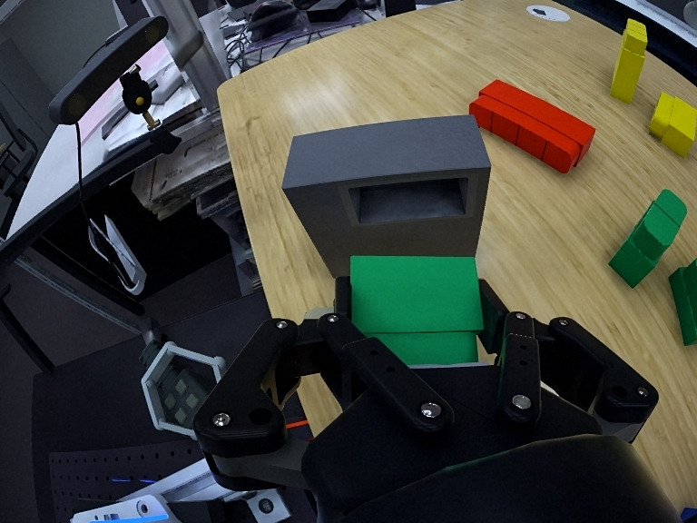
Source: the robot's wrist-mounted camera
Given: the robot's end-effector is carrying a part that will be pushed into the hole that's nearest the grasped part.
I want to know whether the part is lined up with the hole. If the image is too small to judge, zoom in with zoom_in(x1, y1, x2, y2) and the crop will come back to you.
zoom_in(270, 130, 560, 420)
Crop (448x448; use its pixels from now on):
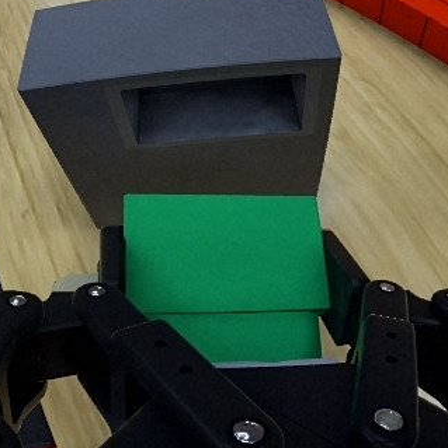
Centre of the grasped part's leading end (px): (215, 215)
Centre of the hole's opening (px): (216, 110)
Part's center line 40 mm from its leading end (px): (222, 330)
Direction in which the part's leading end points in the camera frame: [0.01, -0.90, 0.43]
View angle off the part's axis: 66 degrees
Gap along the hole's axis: 37.0 mm
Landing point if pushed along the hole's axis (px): (210, 129)

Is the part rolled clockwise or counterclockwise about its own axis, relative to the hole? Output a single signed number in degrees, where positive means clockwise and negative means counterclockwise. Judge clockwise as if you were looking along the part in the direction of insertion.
13

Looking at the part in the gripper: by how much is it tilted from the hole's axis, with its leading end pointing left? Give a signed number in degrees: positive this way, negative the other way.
1

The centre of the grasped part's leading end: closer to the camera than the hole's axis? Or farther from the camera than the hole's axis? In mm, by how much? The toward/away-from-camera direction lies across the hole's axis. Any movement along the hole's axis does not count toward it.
Farther, 10.6 mm

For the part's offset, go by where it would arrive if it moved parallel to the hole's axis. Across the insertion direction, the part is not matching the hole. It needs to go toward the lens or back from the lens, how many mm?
Toward the lens, 10.6 mm.

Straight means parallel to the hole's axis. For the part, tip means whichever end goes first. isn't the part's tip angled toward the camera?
yes

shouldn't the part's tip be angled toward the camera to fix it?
no
